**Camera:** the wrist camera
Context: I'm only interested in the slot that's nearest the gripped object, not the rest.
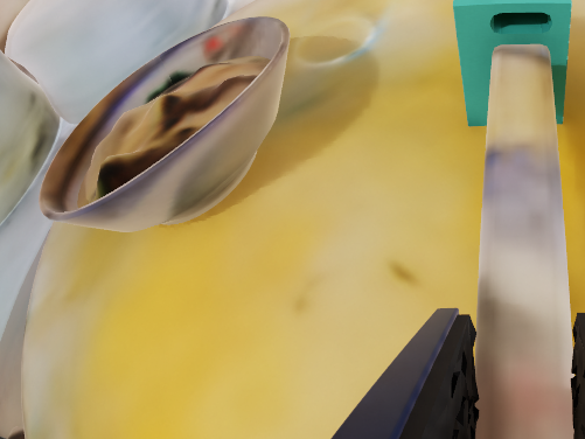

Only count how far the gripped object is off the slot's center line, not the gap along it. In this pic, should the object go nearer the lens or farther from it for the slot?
Nearer
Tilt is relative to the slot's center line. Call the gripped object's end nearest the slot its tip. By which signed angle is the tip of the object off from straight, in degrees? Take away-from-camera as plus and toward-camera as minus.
+8°
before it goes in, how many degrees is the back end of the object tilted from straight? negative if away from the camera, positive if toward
+8°
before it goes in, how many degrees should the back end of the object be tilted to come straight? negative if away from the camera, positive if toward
-8°
